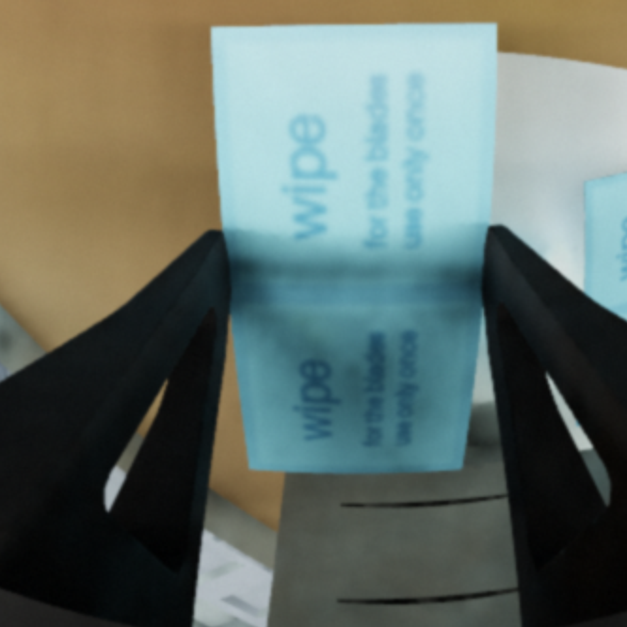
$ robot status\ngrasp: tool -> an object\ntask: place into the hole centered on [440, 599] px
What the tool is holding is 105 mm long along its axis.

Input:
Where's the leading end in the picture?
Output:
(355, 472)
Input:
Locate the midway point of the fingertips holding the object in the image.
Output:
(355, 253)
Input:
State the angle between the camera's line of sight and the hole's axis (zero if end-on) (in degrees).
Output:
21°
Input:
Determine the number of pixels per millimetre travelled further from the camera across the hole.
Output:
3.2
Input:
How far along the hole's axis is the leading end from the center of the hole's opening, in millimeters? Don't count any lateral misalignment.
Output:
31.0 mm
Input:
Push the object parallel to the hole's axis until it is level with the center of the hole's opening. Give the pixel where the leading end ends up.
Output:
(355, 527)
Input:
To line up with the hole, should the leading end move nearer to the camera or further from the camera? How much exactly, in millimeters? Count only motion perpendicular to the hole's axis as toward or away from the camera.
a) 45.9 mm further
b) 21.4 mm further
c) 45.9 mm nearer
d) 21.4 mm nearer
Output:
d
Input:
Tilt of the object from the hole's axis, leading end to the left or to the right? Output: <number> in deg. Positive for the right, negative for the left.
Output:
1
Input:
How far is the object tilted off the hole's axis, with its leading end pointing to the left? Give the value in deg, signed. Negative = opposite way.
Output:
-1
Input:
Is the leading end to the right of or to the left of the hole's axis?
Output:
left
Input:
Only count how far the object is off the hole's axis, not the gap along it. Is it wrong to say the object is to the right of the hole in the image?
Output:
Yes
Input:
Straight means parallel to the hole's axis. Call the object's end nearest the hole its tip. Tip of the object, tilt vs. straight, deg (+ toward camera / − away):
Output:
10°
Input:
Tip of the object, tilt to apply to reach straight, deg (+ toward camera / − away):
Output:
-10°
